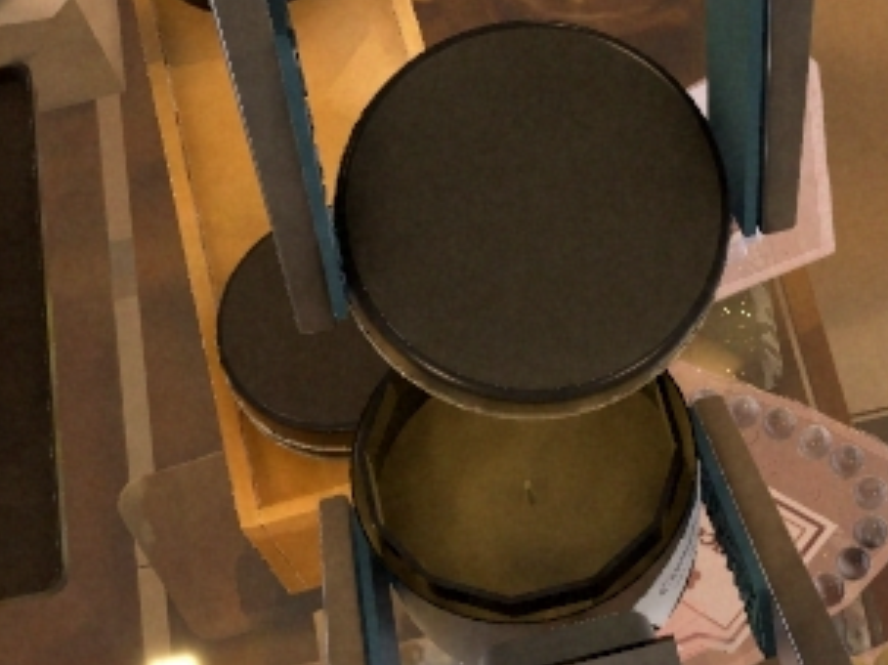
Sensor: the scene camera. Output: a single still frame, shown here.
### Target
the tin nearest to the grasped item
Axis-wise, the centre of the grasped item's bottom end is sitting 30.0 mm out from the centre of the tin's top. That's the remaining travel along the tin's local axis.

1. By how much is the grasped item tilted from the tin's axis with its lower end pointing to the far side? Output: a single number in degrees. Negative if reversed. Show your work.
If it were straight, the grasped item would be seen about 33° from end-on
It's seen about 18° from end-on
Its rear end leans 33 - 18 = 15° to the near side, so its lower end points to the far side
So: 15
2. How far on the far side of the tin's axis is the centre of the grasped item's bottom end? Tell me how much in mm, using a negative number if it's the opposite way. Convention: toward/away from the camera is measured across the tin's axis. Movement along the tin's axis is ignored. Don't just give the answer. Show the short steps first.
Lower end at [528, 225], tin at [516, 449]
Gap along the axis ≈ 30.0 mm
Pushed straight on, it lands at [545, 311]
Its miss has a component of 127.8 px to the far side
Scale that way ≈ 4.83 px/mm
Offset = 127.8 / 4.83 = 26.5 mm
So: 26.5
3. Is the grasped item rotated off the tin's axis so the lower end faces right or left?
left
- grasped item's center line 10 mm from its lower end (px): [532, 206]
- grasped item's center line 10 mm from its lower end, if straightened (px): [522, 192]
